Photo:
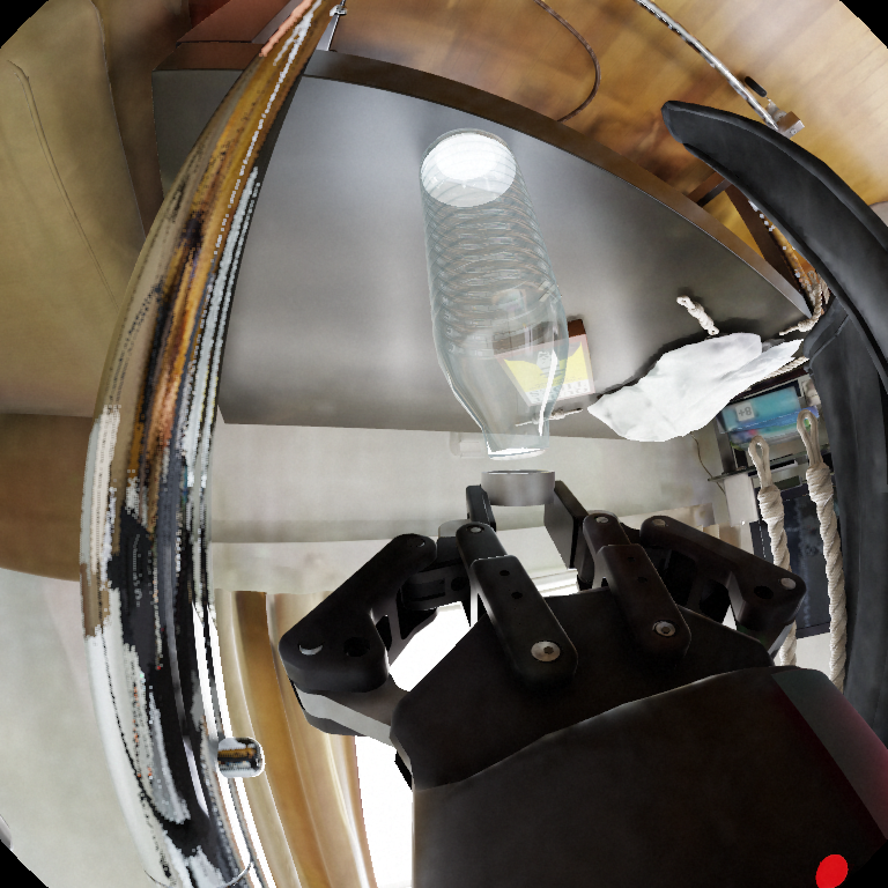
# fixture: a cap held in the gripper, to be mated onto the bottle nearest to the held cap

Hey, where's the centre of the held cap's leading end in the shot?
(517, 471)
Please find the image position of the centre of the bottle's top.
(519, 452)
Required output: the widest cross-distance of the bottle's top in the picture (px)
62 px
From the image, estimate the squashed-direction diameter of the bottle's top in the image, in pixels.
15 px
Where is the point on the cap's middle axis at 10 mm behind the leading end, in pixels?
(518, 496)
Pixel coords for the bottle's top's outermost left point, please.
(488, 457)
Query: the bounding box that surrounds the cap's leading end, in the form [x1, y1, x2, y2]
[481, 469, 554, 473]
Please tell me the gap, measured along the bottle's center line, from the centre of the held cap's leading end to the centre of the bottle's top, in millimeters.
7.6 mm
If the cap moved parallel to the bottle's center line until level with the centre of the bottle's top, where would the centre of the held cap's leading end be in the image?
(515, 453)
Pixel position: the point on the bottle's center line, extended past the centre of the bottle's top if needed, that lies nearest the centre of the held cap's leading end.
(521, 470)
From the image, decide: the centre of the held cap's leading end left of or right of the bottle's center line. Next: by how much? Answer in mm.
Left, 1.6 mm
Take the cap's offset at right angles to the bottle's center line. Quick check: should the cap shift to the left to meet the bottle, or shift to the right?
It should shift to the right.
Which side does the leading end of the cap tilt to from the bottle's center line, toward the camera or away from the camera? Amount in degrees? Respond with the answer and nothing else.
Toward, 14°
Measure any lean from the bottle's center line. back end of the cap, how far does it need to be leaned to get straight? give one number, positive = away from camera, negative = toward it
-14°
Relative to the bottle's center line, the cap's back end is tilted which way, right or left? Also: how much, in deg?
Left, 7°
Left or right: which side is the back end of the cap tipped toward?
Left
